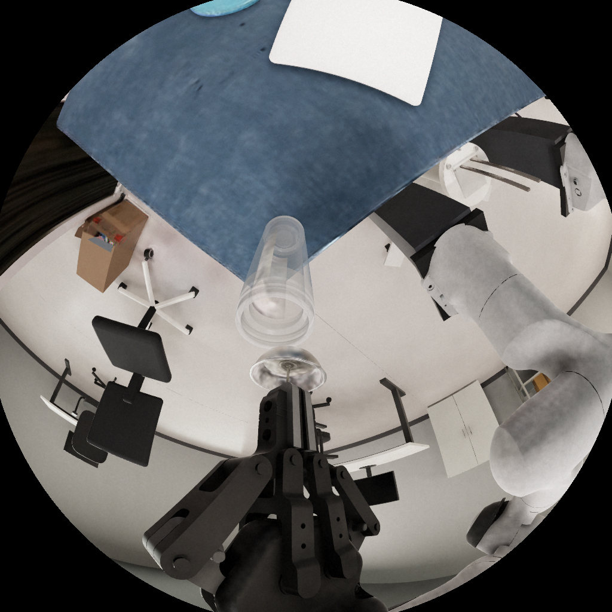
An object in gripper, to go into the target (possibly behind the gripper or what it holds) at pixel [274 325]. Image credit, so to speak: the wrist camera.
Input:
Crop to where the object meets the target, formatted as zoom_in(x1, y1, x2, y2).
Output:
zoom_in(240, 260, 400, 420)
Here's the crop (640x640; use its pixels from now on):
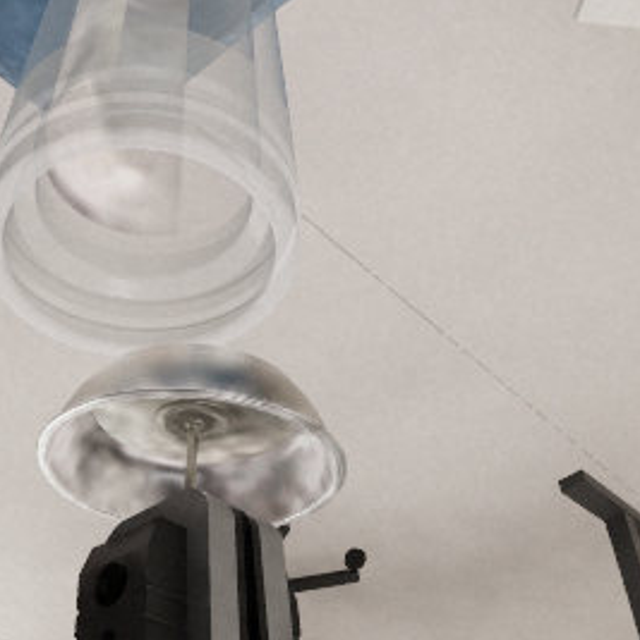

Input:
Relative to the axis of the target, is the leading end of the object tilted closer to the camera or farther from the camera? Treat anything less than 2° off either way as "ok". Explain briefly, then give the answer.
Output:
If it were straight, the object would be seen about 54° from end-on
It's seen about 57° from end-on
Its rear end leans 57 - 54 = 3° farther from the camera, so its leading end points closer to the camera
Answer: Closer

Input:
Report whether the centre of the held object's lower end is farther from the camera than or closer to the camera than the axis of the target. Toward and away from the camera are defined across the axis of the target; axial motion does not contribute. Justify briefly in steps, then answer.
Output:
Leading end at (196, 394), target at (138, 260)
Gap along the axis ≈ 34.3 mm
Pushed straight in, it lands at (194, 248)
Its miss has a component of 14.4 px closer to the camera
Scale that way ≈ 3.74 px/mm
Offset = 14.4 / 3.74 = 3.9 mm
Answer: Closer

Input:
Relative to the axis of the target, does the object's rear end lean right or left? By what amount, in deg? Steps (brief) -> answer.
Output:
Leading end at (196, 394)
10 mm back along its center line: (192, 447)
If it were straight, that would be at (196, 445)
The difference has a component of 4.0 px left
At about 6.46 px/mm, that's 4.0 / 6.46 = 0.6 mm
Its rear end leans asin(0.6 / 10) = 3° that way, so its leading end points right
Answer: 3° left

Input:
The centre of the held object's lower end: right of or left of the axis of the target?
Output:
Right

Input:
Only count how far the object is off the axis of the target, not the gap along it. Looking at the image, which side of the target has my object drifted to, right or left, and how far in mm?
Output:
Right, 10.7 mm

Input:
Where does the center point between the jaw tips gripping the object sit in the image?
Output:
(191, 569)

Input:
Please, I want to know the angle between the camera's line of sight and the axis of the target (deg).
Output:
45

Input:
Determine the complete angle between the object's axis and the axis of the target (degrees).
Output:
5
